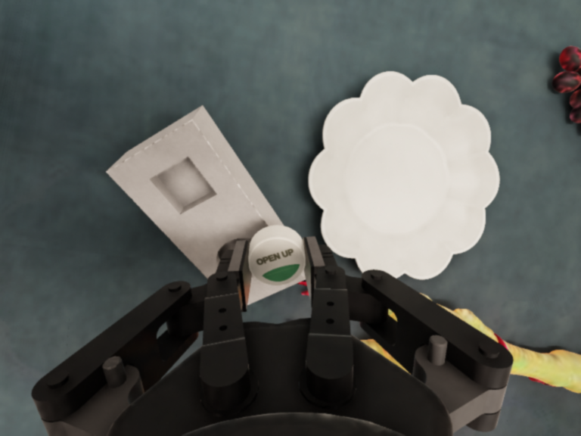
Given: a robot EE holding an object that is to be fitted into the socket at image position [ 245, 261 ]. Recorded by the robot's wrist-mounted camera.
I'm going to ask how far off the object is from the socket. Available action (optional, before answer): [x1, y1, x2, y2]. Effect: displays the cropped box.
[190, 130, 380, 320]
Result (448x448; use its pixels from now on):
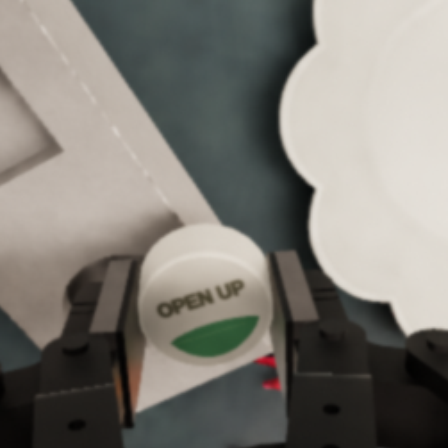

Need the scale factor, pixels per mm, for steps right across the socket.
3.6

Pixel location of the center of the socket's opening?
[130, 308]

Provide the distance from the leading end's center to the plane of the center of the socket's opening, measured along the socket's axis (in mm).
18.0 mm

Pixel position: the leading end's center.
[205, 281]

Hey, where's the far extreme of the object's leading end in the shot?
[202, 335]

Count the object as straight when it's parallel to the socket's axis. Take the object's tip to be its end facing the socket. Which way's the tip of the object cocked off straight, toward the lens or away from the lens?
Away

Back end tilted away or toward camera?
toward

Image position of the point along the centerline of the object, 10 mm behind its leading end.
[205, 303]

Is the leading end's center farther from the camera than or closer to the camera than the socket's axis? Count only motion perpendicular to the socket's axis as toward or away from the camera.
closer

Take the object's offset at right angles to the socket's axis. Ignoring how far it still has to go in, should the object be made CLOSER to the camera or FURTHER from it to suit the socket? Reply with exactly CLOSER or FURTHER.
FURTHER

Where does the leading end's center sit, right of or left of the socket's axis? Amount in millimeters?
right, 19.1 mm

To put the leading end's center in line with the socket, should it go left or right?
left

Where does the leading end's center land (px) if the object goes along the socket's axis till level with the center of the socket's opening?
[203, 239]

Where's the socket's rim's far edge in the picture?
[130, 357]

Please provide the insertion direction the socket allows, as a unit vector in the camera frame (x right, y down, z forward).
[-0.06, -0.53, 0.84]

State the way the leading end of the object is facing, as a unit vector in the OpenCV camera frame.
[-0.05, -0.43, 0.90]

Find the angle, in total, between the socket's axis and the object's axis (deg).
7°
